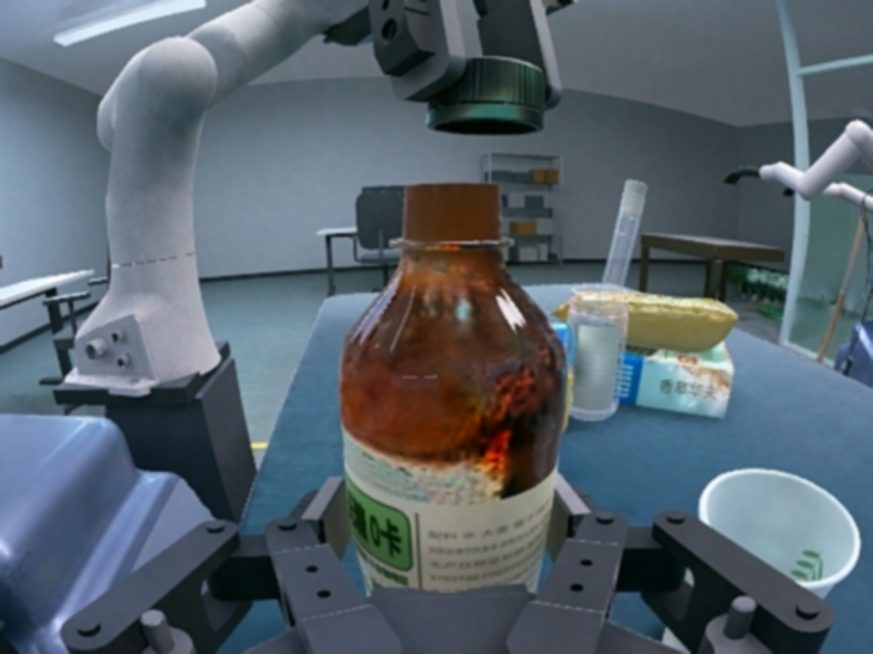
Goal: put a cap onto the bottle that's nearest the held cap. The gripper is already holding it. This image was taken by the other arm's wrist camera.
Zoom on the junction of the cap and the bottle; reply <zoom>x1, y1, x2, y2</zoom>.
<zoom>300, 0, 620, 320</zoom>
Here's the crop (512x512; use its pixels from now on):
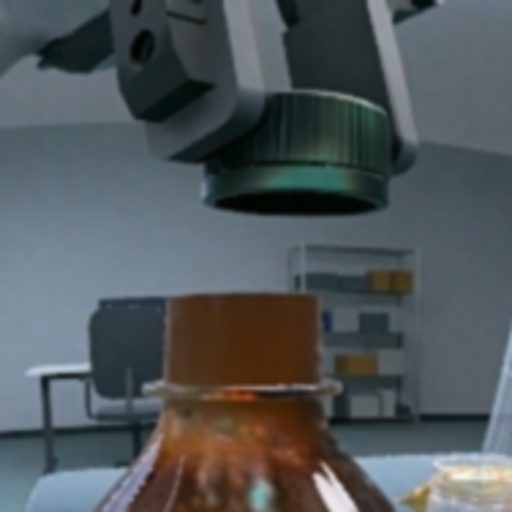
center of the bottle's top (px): (244,297)
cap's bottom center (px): (295,204)
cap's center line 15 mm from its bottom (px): (295,120)
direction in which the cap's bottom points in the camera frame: [0.00, 0.95, 0.30]
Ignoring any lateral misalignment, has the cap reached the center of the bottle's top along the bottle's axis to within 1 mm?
no
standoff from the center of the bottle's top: 1.6 cm
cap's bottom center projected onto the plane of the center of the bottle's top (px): (297,297)
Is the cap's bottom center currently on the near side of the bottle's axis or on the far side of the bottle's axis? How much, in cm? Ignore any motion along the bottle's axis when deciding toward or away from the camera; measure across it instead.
Unclear from this view: probably between 1.8 cm to the near side and 1.1 cm to the far side. A closer look or another angle would help.
